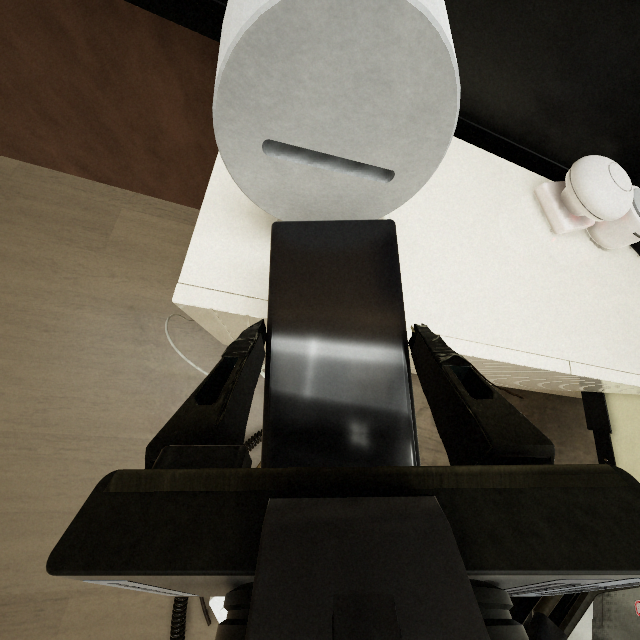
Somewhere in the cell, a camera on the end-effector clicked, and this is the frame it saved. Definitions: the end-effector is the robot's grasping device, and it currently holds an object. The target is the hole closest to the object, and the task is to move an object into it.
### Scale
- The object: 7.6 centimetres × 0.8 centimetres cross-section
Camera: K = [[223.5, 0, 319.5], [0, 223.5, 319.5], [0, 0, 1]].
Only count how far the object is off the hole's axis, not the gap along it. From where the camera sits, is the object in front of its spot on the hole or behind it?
behind
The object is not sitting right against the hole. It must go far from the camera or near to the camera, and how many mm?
Near to the camera, by 18 mm.
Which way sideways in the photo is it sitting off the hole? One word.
left
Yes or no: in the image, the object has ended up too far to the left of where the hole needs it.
Yes
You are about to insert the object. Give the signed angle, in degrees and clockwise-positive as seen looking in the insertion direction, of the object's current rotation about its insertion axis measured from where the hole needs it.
-16°
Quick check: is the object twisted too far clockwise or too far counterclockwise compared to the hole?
counterclockwise
